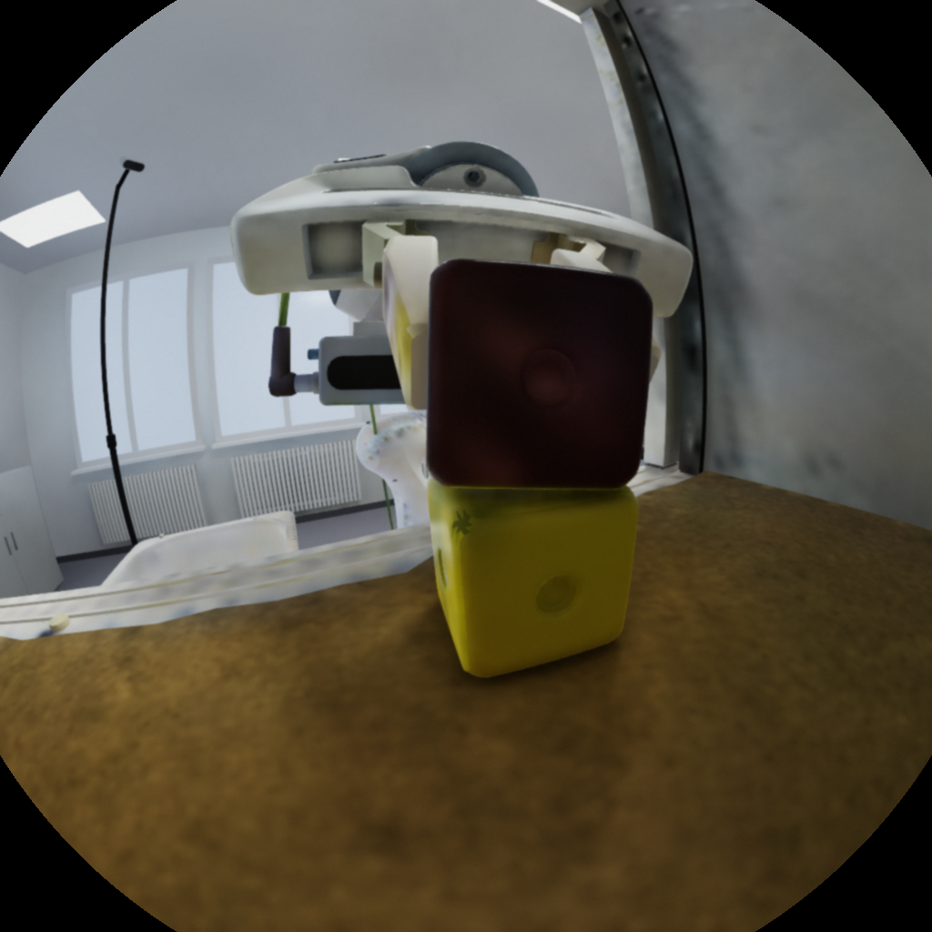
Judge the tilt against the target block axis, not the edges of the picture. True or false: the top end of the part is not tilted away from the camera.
True

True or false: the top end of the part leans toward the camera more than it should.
True

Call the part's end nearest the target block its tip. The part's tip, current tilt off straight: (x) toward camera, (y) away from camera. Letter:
y

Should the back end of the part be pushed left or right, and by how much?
Left, 5°
